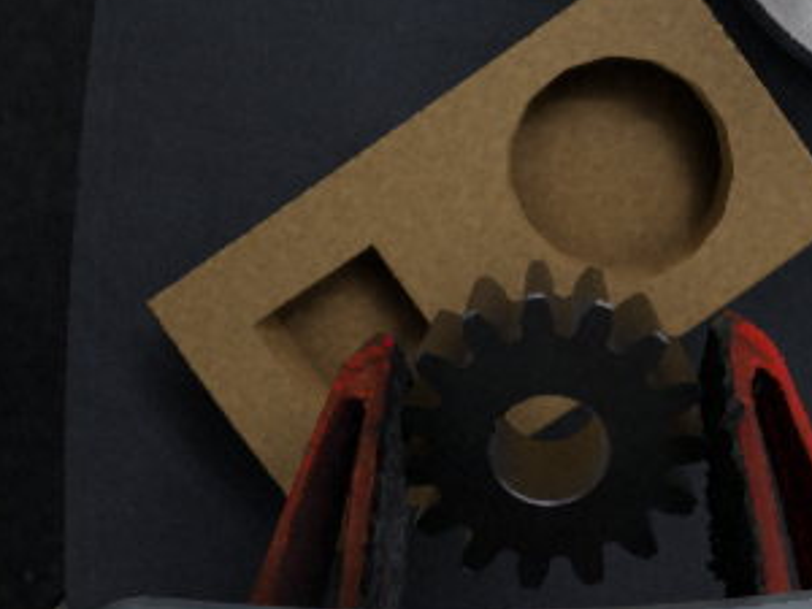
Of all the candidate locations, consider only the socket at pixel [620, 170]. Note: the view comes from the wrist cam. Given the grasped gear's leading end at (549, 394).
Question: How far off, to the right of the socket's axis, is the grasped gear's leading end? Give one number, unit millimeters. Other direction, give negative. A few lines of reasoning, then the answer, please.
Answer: Leading end at (549, 394), socket at (620, 170)
Gap along the axis ≈ 44.6 mm
Pushed straight in, it lands at (551, 323)
Its miss has a component of 67.9 px left
Scale that way ≈ 5.23 px/mm
Offset = 67.9 / 5.23 = 13.0 mm
Answer: -13.0
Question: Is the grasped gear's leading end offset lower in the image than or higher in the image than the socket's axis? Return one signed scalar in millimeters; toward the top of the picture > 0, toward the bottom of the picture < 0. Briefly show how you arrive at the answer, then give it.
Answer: Leading end at (549, 394), socket at (620, 170)
Gap along the axis ≈ 44.6 mm
Pushed straight in, it lands at (551, 323)
Its miss has a component of 153.6 px toward the bottom of the picture
Scale that way ≈ 5.11 px/mm
Offset = 153.6 / 5.11 = 30.1 mm
Answer: -30.1
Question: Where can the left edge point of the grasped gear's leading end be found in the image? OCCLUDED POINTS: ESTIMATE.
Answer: (410, 392)
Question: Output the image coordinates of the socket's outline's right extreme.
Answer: (733, 168)
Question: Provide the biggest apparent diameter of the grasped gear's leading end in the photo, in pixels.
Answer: 277 px
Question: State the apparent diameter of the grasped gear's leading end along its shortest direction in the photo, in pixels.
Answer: 257 px
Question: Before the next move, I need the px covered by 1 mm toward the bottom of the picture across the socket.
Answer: 5.2
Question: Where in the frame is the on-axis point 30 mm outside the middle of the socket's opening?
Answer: (631, 189)
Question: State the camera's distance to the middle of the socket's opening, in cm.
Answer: 20.2 cm
